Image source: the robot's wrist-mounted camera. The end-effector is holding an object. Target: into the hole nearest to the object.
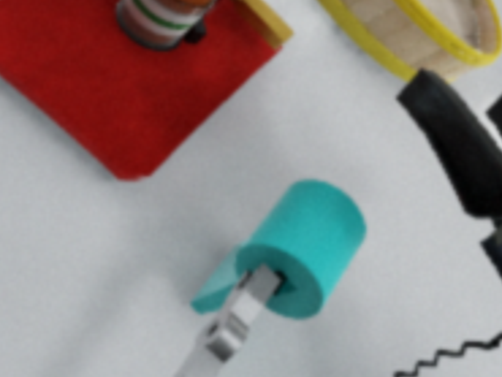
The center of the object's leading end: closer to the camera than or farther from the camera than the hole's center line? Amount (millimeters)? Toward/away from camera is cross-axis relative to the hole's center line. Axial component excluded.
2.1 mm closer
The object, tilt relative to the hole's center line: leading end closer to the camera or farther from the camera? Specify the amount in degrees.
6° closer
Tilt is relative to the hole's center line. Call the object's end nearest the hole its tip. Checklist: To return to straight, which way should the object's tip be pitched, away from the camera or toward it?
The tip should be pitched 6° away from the camera.
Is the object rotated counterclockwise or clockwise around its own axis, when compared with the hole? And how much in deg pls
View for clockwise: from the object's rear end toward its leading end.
Hard to tell from this view: probably between 25° clockwise and 9° counterclockwise. A closer look or another angle would help.
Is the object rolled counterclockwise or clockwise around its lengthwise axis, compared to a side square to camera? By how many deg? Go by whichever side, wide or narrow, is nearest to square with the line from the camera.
Unclear from this view: somewhere between 42° clockwise and 8° clockwise. A closer look or another angle would help.
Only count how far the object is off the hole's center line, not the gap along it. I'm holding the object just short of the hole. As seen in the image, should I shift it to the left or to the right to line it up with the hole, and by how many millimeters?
To the right, 6.4 mm
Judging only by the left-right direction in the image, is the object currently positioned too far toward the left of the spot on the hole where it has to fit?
Yes
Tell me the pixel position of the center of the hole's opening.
[277, 283]
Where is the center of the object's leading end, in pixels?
[263, 274]
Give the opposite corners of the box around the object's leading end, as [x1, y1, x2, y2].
[246, 262, 281, 286]
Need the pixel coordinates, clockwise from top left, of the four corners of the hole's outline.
[258, 276], [280, 269], [297, 290], [274, 296]
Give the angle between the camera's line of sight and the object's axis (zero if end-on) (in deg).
60
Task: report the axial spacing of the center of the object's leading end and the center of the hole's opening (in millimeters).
2.1
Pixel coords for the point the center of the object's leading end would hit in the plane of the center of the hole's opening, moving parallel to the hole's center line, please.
[266, 271]
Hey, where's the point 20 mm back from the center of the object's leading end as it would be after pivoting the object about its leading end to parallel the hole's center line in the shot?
[239, 308]
